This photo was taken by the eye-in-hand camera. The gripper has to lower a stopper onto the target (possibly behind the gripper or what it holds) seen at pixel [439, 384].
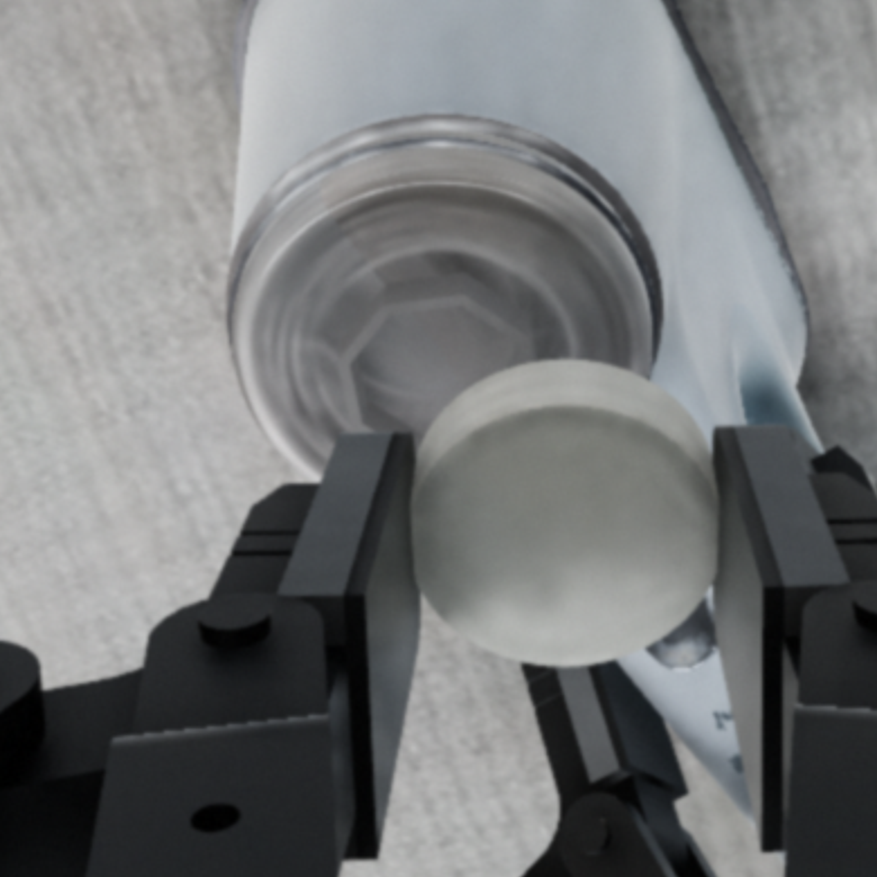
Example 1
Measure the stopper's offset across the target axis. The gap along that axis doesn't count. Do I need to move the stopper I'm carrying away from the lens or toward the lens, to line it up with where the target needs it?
I need to move it away from the lens.

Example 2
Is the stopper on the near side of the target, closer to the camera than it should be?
Yes

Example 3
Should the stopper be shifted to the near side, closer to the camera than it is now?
No

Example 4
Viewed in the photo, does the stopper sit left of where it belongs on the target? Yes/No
No

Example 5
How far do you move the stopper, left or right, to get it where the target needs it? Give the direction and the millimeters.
14.0 mm left

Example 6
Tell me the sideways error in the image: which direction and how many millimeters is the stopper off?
Right, 14.0 mm
